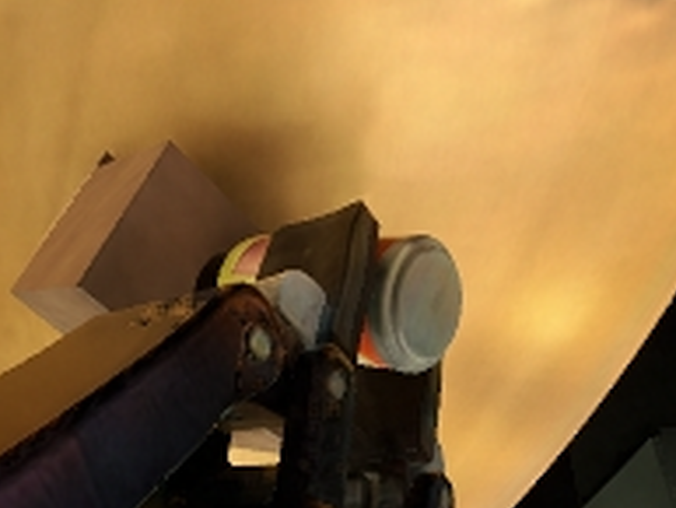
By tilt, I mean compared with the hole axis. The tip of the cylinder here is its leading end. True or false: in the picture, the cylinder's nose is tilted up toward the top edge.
True

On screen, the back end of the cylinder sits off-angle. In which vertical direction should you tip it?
Up

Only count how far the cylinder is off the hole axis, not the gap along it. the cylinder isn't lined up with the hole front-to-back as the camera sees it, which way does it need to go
forward, toward the camera

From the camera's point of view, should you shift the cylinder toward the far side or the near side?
The near side

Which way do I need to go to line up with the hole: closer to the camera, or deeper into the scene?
Closer to the camera.

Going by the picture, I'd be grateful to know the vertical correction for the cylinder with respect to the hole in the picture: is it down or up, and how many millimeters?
Down, 4 mm

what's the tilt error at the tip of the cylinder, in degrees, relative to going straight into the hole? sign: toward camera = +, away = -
-3.6°
